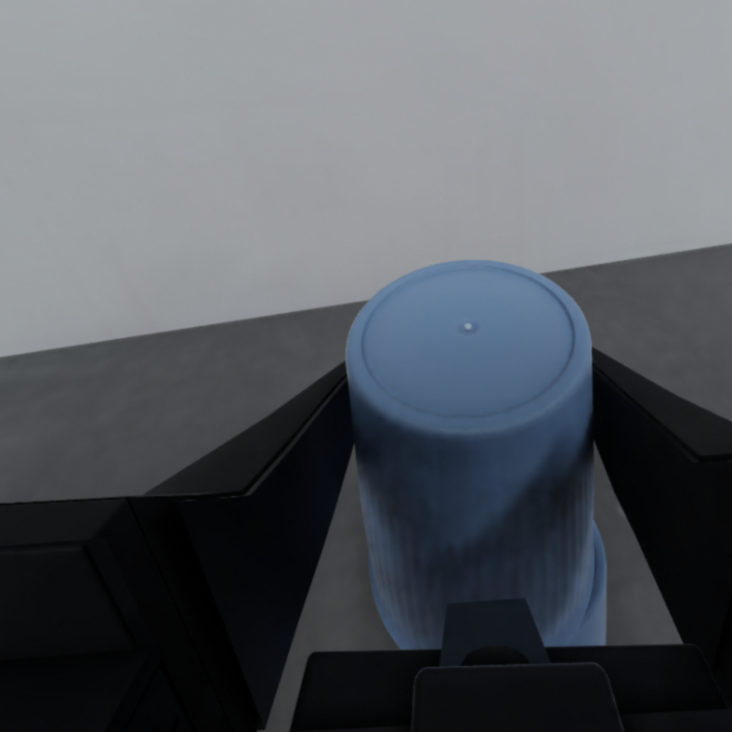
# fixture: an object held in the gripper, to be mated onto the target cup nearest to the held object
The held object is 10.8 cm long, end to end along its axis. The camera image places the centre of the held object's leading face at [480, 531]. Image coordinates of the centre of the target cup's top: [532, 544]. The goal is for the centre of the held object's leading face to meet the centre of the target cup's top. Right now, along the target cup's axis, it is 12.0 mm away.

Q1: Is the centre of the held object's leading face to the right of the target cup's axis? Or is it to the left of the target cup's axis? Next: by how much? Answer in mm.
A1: 20 mm left
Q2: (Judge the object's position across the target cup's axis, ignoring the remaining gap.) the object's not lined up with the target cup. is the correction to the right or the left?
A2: to the right
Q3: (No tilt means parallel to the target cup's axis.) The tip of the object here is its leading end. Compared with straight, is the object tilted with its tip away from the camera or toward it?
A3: It's tilted with its tip away from the camera.
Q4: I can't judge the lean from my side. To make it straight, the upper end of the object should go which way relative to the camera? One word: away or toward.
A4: away
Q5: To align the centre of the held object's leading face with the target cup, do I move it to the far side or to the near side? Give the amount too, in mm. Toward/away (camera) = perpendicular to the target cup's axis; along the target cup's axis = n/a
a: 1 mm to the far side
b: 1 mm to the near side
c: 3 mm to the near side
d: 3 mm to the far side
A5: d
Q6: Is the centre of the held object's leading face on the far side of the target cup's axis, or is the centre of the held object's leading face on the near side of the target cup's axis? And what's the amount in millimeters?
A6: 3 mm to the near side
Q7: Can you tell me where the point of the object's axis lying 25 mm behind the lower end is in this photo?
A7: [478, 499]
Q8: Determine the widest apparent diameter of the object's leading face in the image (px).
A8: 258
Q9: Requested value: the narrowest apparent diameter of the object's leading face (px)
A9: 224
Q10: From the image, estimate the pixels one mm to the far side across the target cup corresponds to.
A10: 2.8
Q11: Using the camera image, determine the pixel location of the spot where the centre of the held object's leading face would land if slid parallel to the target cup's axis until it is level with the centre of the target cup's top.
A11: [481, 546]
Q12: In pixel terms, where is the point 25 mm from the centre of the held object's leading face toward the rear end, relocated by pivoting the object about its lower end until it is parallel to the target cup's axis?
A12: [478, 496]
